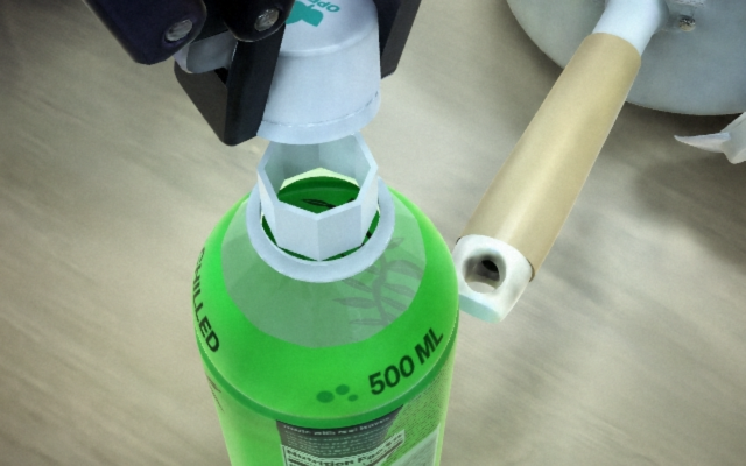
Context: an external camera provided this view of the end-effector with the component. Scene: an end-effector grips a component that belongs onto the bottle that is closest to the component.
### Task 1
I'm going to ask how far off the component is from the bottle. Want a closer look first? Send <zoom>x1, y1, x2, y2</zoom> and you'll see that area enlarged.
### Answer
<zoom>180, 0, 490, 310</zoom>
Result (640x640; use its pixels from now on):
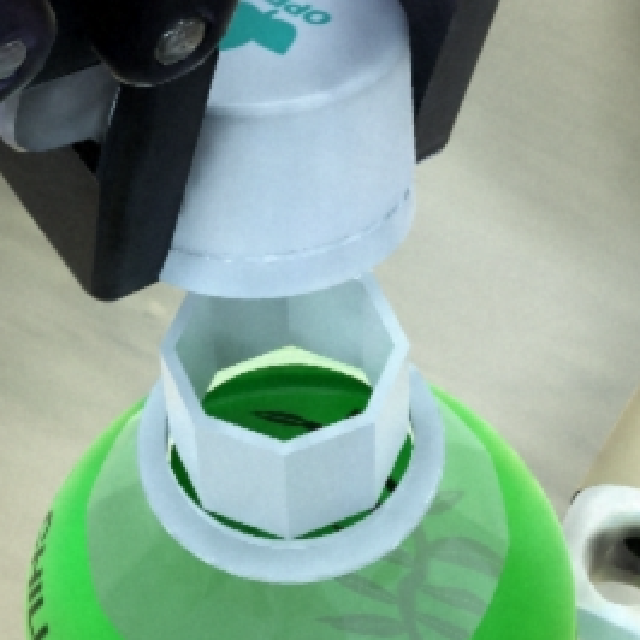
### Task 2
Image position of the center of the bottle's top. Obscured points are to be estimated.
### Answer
(285, 346)
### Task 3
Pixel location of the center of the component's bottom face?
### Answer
(262, 211)
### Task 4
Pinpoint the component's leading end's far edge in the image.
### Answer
(258, 129)
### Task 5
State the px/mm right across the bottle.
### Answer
10.1
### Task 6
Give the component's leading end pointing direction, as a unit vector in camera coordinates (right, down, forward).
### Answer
[0.03, 0.77, 0.64]
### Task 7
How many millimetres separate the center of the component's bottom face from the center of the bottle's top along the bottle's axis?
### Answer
9.7 mm
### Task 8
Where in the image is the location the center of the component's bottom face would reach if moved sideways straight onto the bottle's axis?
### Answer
(282, 291)
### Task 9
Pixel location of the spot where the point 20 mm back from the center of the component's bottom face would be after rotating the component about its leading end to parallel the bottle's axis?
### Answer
(254, 82)
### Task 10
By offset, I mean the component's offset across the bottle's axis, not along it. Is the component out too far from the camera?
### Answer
Yes
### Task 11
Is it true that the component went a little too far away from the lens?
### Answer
Yes
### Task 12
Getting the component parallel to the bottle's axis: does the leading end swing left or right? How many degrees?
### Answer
Left, 0.4°
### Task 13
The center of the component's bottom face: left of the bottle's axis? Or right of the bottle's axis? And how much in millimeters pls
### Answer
Left, 1.5 mm
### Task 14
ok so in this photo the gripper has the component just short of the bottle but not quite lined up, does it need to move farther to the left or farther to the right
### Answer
farther to the right
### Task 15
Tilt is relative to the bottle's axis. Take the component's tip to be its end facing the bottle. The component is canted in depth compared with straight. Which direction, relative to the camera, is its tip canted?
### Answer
Toward the camera
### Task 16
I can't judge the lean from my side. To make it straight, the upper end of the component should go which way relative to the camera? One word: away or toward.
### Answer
toward
